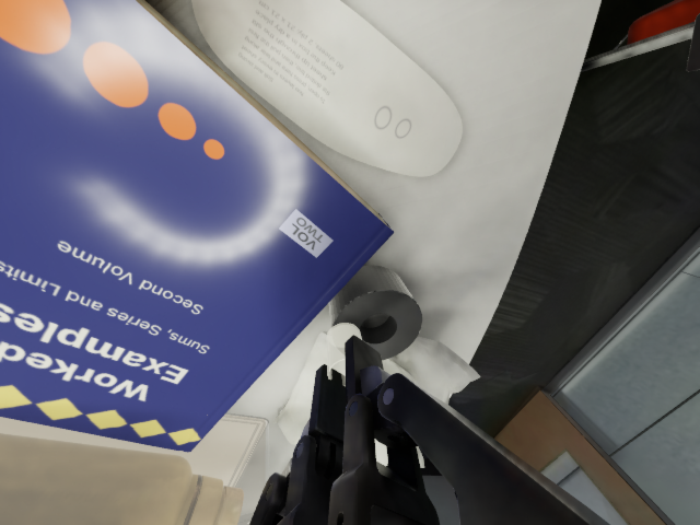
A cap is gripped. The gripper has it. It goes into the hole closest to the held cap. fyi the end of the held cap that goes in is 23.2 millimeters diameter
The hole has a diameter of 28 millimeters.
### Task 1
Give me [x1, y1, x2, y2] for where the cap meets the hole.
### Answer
[250, 250, 450, 450]
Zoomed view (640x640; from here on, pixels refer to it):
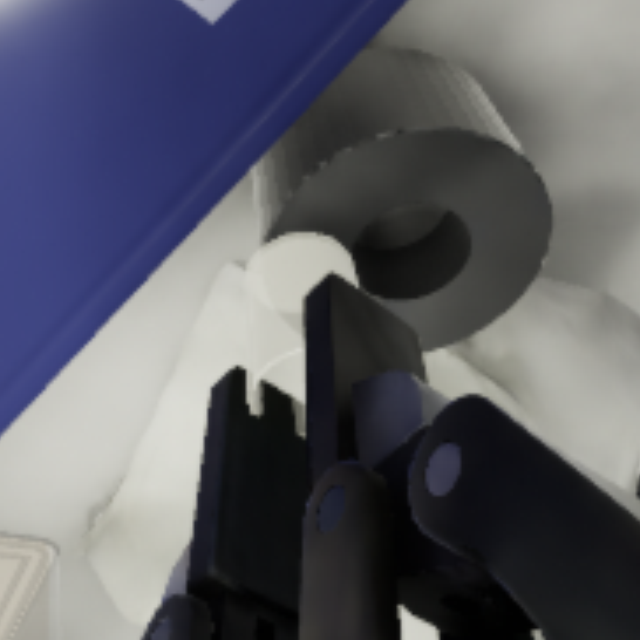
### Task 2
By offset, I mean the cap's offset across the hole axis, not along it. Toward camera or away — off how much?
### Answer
11 mm toward the camera.
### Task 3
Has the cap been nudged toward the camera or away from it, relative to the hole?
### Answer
Toward it
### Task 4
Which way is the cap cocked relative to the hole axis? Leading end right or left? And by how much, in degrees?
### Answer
Right, 1°
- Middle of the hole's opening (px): [411, 253]
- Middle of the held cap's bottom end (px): [299, 272]
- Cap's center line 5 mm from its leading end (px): [301, 290]
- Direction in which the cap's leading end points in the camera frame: [-0.12, -0.45, 0.89]
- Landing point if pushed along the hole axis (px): [295, 247]
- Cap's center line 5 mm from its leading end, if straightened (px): [302, 290]
